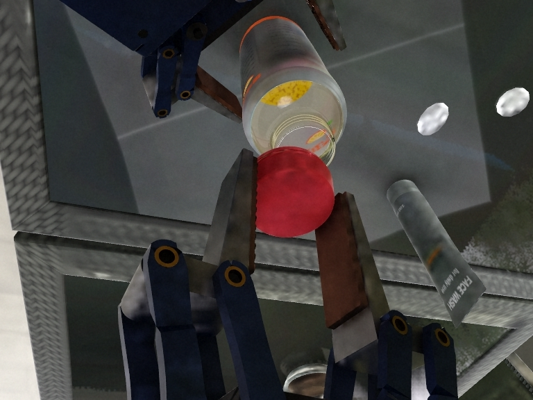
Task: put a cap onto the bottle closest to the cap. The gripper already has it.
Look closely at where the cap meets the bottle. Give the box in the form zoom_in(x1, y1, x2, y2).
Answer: zoom_in(200, 60, 400, 260)
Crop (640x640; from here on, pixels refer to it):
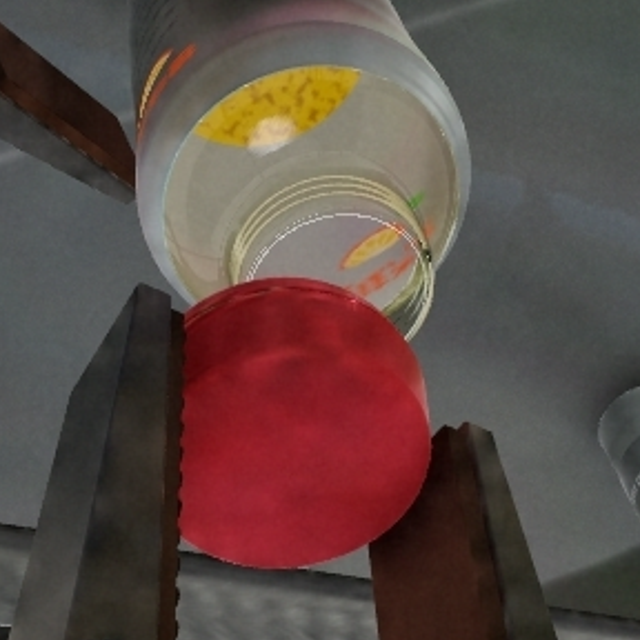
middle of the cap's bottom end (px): [275, 388]
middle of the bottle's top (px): [337, 297]
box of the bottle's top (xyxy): [240, 208, 433, 378]
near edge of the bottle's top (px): [317, 211]
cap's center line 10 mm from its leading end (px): [282, 432]
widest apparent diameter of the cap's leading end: 268 px
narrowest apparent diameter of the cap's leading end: 216 px
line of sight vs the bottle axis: 31.7°
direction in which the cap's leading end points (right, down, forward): [-0.06, -0.62, 0.78]
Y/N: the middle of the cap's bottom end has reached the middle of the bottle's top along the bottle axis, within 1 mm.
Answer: no
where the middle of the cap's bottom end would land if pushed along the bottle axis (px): [259, 312]
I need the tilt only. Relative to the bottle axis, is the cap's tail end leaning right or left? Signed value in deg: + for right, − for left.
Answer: -1.3
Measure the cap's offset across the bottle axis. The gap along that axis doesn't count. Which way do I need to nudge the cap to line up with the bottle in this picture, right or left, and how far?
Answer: Right, 12.0 mm
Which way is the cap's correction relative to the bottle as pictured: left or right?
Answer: Right
